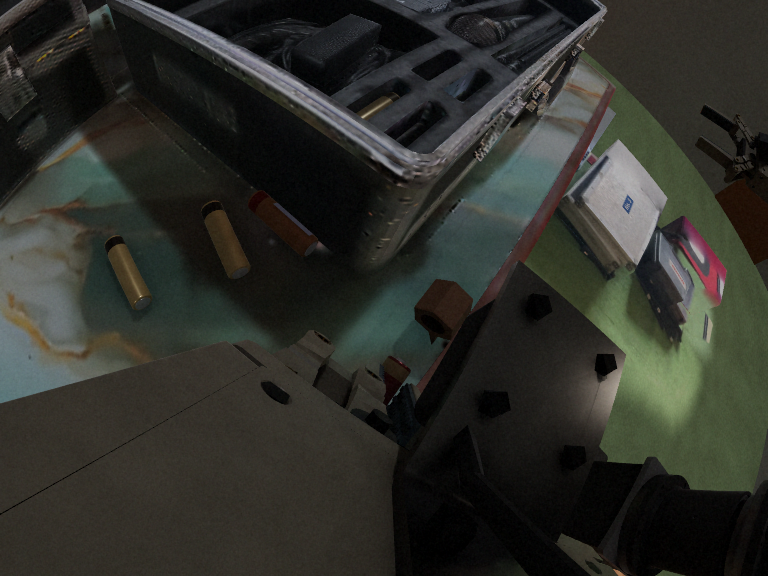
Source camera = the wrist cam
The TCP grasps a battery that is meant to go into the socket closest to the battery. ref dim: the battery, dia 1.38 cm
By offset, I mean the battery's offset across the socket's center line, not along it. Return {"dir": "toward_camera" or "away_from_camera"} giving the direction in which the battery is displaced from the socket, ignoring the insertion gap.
{"dir": "away_from_camera"}
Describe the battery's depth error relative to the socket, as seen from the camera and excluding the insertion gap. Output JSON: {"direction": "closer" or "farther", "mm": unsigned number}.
{"direction": "farther", "mm": 3.7}
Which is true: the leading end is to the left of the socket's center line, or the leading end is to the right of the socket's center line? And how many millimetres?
Left, 1.4 mm
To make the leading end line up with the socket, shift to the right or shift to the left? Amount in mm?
Right, 1.4 mm
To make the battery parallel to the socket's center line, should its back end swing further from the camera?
No
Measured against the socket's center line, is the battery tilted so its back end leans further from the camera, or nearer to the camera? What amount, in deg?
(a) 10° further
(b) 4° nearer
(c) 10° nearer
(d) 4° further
a
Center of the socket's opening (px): (432,324)
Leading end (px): (402,360)
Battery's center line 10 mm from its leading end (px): (390,376)
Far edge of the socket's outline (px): (429,328)
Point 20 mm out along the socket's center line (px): (409,354)
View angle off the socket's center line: 67°
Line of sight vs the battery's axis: 85°
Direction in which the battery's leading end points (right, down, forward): [0.58, -0.79, 0.22]
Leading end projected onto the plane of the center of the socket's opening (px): (428,324)
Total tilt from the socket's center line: 11°
